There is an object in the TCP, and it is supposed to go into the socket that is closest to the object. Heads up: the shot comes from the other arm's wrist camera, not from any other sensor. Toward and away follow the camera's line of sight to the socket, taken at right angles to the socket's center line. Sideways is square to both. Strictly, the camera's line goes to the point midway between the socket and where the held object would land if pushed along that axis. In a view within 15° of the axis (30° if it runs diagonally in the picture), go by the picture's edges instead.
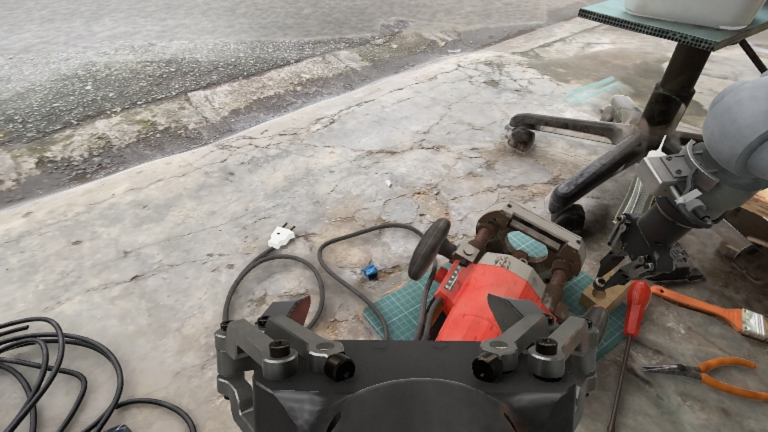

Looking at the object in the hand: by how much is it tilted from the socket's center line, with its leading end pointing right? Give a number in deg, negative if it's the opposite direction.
-10

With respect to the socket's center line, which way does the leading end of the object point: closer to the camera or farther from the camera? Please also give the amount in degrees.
Hard to tell from this view: probably between 27° closer and 5° farther. A closer look or another angle would help.
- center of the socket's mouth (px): (599, 293)
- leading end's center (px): (599, 285)
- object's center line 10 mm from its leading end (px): (601, 282)
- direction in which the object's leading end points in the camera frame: [0.10, 0.62, 0.78]
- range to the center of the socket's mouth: 75.8 cm
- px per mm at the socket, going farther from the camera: 0.6

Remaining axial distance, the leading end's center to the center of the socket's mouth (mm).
Hard to tell from this far: about 12 to 89 mm. A closer look would settle it.
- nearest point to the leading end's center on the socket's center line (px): (601, 285)
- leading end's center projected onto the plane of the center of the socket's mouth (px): (597, 294)
